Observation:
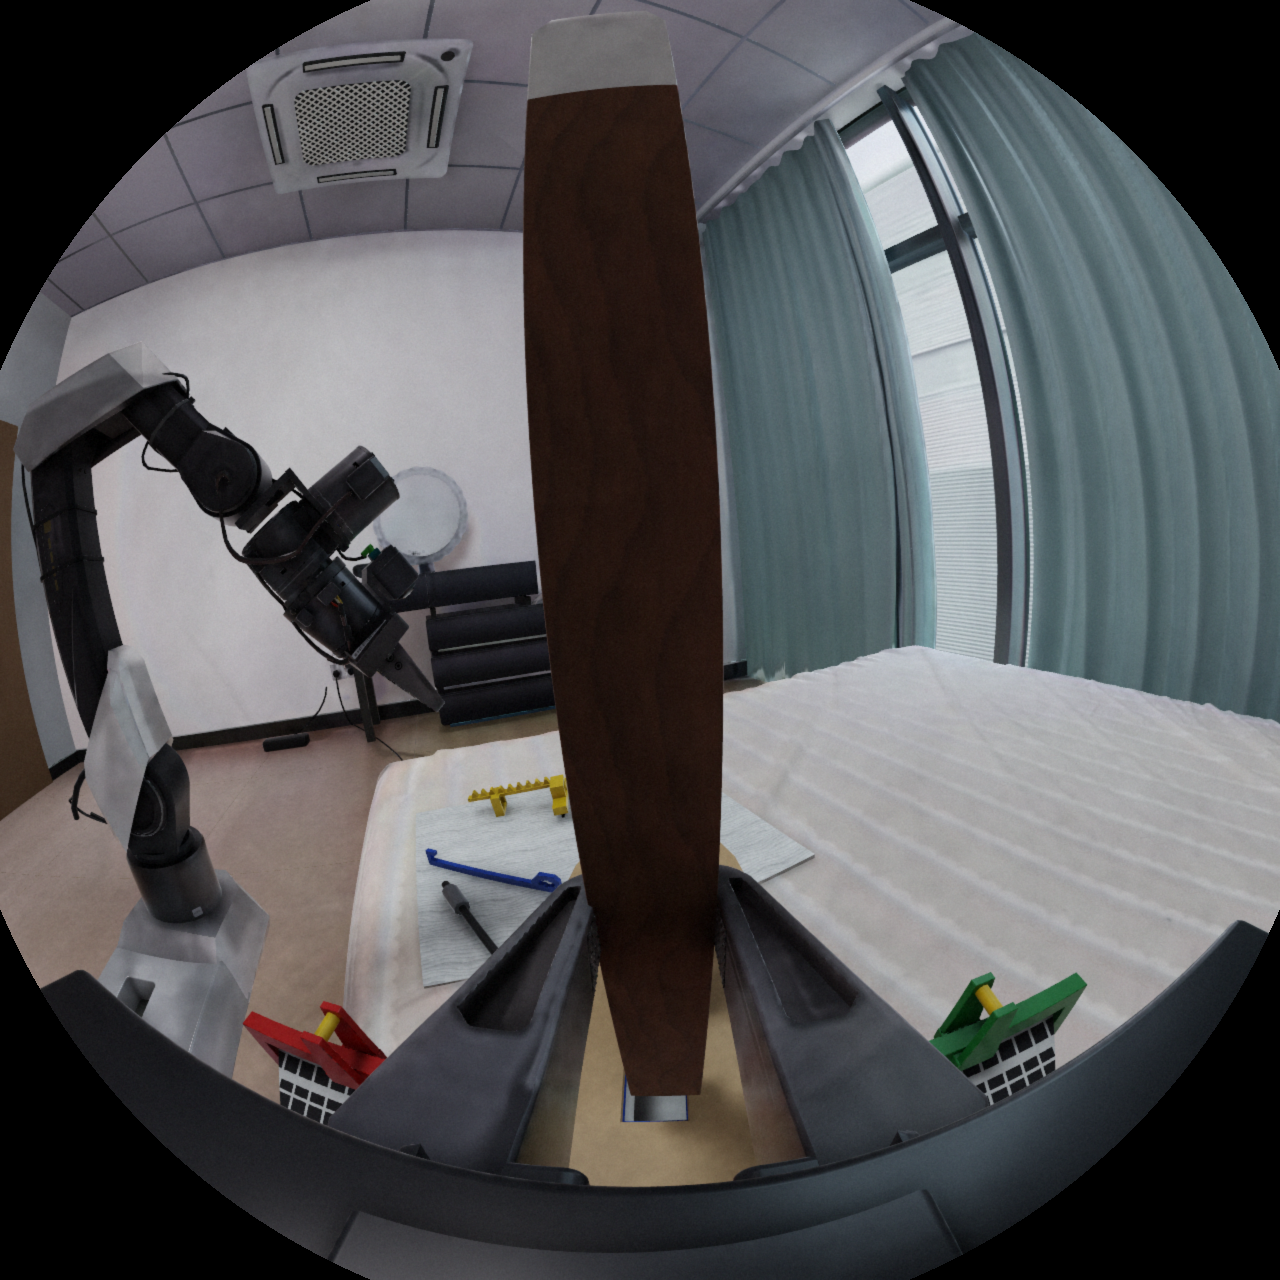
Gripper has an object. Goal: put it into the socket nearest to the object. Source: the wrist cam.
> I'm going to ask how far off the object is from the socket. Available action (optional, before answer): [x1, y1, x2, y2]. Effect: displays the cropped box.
[560, 930, 820, 1190]
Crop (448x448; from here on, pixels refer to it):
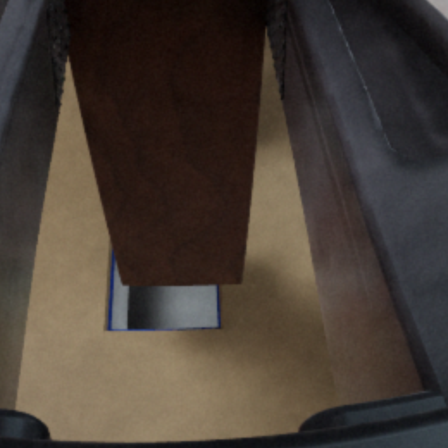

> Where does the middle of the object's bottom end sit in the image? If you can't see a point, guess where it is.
[182, 240]

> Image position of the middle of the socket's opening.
[164, 272]

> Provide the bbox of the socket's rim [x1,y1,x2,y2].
[105, 216, 222, 330]

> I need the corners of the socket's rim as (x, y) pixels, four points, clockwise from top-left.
[111, 219], [216, 216], [222, 327], [105, 330]

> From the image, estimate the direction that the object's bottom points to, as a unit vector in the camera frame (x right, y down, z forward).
[0.06, 0.96, 0.29]

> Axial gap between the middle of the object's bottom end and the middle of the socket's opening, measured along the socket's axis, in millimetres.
28.5 mm

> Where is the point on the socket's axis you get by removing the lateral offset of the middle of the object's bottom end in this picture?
[155, 216]

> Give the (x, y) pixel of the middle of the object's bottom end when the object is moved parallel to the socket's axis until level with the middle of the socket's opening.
[188, 294]

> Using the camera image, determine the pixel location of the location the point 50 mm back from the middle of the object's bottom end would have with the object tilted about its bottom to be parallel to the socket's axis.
[168, 99]

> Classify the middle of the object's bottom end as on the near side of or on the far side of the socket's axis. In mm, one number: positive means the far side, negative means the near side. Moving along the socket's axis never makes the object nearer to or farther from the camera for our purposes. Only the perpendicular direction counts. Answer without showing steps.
-6.9

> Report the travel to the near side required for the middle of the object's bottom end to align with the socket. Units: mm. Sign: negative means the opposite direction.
-6.9

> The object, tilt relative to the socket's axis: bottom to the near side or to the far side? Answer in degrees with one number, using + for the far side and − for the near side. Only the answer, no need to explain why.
+7

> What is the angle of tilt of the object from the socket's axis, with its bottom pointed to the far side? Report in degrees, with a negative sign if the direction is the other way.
+7
